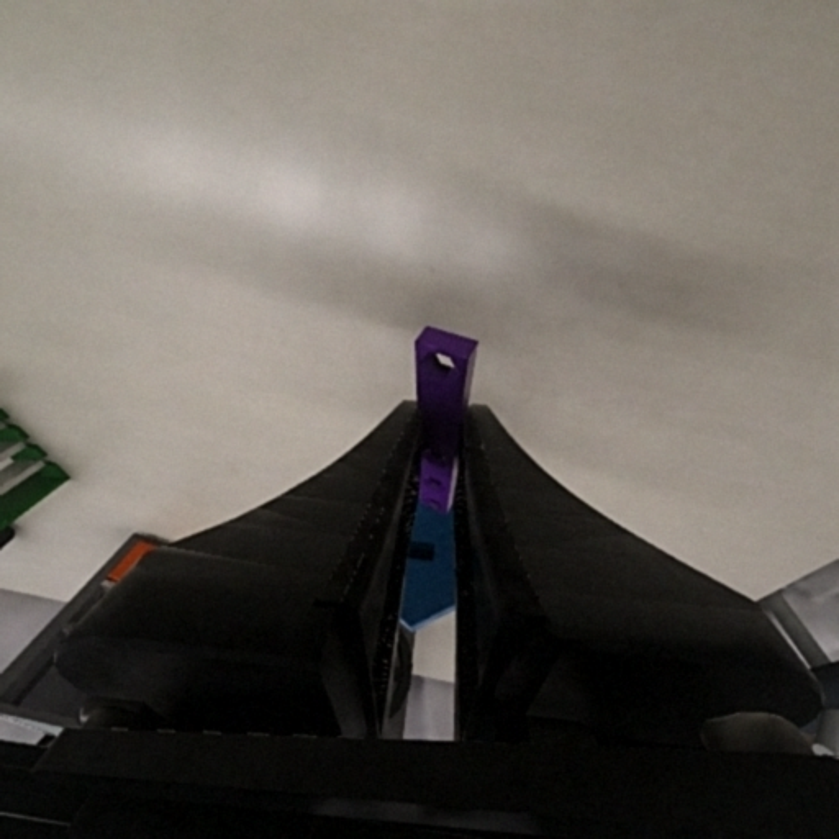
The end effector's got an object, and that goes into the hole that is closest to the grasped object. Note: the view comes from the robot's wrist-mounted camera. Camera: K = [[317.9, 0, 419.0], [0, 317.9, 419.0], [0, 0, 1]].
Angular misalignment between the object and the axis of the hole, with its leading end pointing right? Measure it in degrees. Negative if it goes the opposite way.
-0.9
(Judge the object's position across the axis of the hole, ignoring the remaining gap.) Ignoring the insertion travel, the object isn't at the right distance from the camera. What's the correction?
Bring it closer to the camera.
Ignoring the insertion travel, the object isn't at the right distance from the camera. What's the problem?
It's too far from the camera.
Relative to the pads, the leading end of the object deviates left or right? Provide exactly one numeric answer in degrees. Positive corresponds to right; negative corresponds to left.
0.1
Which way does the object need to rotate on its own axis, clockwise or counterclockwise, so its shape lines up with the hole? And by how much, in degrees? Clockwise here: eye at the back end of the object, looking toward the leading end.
Counterclockwise, 20.2 deg
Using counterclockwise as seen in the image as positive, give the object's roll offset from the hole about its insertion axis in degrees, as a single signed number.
-20.2
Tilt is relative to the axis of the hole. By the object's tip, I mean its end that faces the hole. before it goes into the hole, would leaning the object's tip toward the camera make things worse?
no
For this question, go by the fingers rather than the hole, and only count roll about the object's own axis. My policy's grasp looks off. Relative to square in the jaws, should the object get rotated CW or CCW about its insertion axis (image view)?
CCW
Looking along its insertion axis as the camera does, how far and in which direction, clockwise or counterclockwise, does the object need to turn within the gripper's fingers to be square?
It needs to turn 21.7° counterclockwise in the fingers.
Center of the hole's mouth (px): (419, 550)
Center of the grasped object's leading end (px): (436, 503)
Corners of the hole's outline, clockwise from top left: (405, 540), (434, 543), (432, 561), (403, 557)
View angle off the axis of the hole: 16.4 deg
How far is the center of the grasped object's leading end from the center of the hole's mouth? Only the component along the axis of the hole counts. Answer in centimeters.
Hard to tell at this size: probably 2.60 to 4.40 cm. A closer look would settle it.
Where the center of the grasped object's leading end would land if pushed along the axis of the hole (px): (435, 531)
